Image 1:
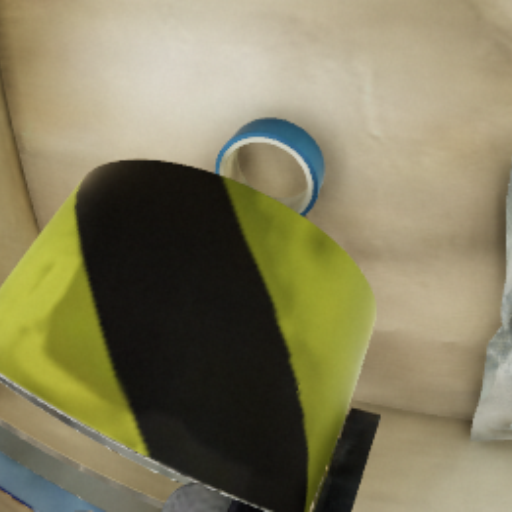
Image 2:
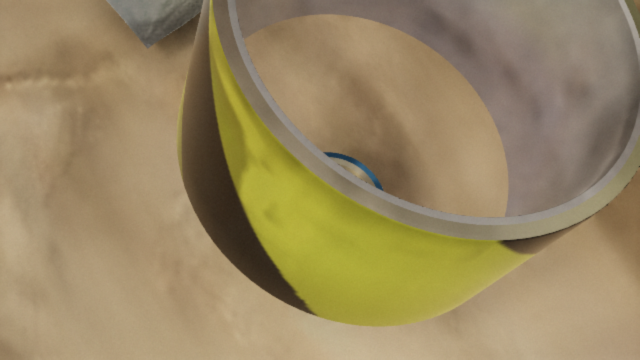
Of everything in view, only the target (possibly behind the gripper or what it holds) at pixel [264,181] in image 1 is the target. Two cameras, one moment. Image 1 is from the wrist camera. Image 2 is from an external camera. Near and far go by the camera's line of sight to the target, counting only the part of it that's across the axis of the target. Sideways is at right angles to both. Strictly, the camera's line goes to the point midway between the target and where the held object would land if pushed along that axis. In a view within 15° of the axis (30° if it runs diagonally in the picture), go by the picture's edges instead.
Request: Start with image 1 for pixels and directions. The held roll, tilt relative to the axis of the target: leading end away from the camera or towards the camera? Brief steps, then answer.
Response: If it were straight, the held roll would be seen about 49° from end-on
It's seen about 65° from end-on
Its tail end leans 65 - 49 = 16° away from the camera, so its leading end points towards the camera
Answer: towards
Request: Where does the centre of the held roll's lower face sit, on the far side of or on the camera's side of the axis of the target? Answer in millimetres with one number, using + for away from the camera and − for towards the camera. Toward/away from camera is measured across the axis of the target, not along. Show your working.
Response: Image 1: leading end at (216, 275), target at (264, 181)
Image 2: leading end at (359, 149), target at (326, 208)
Let g be the gap along the axis, d the offset away from image 1's camera, and s the offset to the right in image 1
s ≈ 2.2 mm
In image 1 it looks 28.2 mm out along the axis: 0.59 g + 0.81 d - 0.01 s = 28.2
In image 2 it looks 7.6 mm across the axis (right is positive): 0.99 d - 0.12 s = 7.6
Solving: g = 36.9 mm, d = 7.9 mm
Answer: 7.9
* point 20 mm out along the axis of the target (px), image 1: (243, 216)
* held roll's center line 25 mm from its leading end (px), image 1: (174, 355)
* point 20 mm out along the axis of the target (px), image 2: (326, 184)
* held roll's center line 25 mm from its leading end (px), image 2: (395, 95)
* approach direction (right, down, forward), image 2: [0.00, 0.34, 0.94]
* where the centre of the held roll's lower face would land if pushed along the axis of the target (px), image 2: (352, 198)
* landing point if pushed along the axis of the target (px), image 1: (260, 201)
